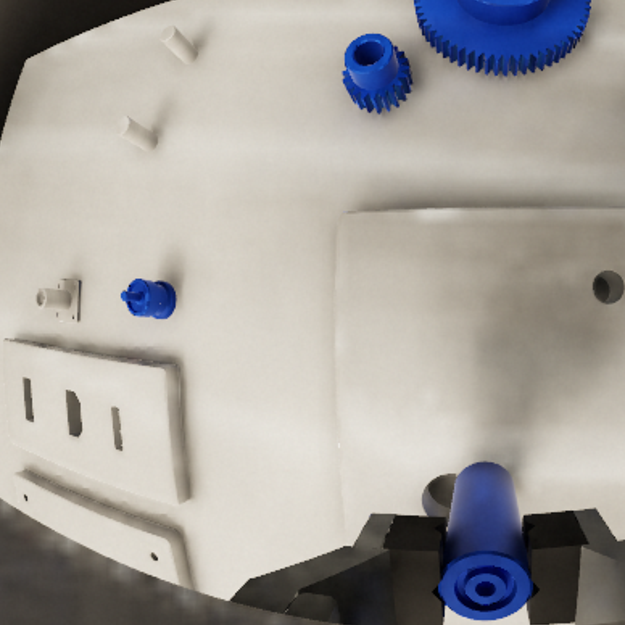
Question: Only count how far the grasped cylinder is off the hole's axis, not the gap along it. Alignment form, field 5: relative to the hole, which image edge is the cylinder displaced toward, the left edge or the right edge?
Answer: Right edge
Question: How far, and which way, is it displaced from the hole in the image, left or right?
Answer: 8.4 mm right
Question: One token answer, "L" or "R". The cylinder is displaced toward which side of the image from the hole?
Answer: R
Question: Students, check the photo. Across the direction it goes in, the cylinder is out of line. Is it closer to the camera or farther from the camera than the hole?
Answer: Closer
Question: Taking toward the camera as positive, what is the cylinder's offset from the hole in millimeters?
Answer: 4.8 mm
